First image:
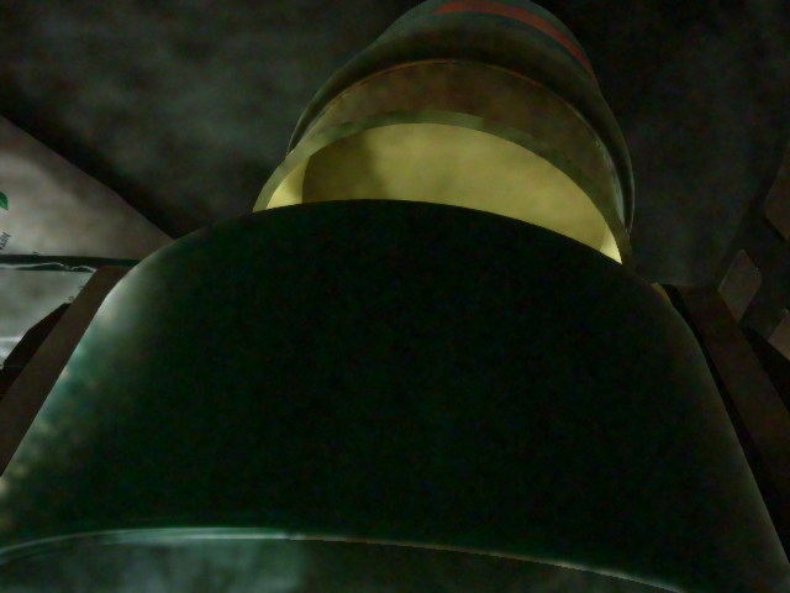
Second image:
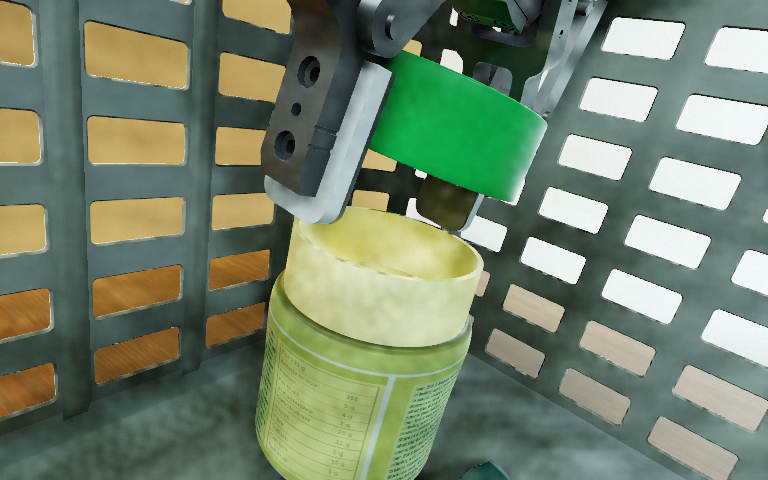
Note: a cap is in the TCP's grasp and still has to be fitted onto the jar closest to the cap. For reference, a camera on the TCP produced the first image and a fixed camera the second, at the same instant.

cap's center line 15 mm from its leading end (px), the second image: (427, 107)
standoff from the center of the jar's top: 27 mm
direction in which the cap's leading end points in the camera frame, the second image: [-0.38, 0.89, 0.25]
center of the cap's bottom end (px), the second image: (407, 155)
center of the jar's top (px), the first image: (427, 301)
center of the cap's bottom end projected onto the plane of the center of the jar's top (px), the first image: (425, 298)
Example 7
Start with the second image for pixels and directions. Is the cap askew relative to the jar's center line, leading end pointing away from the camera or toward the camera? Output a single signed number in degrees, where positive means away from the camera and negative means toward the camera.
-4
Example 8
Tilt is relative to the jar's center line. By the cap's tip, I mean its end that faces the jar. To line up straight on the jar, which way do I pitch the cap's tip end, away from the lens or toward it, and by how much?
Away from the lens, 4°
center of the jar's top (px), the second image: (389, 237)
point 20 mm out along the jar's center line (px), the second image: (404, 177)
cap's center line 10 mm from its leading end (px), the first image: (384, 523)
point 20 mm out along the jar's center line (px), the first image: (404, 398)
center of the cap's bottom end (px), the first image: (390, 437)
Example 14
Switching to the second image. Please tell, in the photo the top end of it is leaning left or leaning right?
right
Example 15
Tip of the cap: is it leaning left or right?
Left.
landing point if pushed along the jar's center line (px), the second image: (387, 237)
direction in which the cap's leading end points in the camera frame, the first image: [0.06, -0.71, 0.70]
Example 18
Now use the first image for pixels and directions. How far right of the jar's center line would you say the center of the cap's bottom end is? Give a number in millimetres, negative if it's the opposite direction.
0
